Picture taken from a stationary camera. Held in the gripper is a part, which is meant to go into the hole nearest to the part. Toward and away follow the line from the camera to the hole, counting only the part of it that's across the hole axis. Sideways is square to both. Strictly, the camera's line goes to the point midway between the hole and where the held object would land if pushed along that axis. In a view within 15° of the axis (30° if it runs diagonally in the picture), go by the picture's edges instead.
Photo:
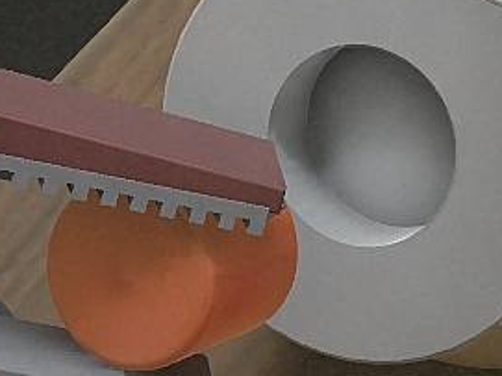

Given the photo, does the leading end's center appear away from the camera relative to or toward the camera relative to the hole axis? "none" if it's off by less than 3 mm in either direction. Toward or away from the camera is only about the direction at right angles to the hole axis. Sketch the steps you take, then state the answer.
Leading end at (214, 242), hole at (360, 146)
Gap along the axis ≈ 38.9 mm
Pushed straight in, it lands at (325, 190)
Its miss has a component of 50.1 px away from the camera
Scale that way ≈ 5.83 px/mm
Offset = 50.1 / 5.83 = 8.6 mm
=> Away
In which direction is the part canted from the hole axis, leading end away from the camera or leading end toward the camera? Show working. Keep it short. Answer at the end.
If it were straight, the part would be seen about 29° from end-on
It's seen about 32° from end-on
Its back end leans 32 - 29 = 3° away from the camera, so its leading end points toward the camera
=> Toward
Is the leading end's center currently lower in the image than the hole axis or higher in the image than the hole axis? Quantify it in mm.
4.1 mm lower
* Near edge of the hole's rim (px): (446, 107)
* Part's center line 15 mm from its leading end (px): (161, 262)
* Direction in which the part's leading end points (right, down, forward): [0.48, -0.16, 0.86]
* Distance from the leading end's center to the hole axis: 9.5 mm
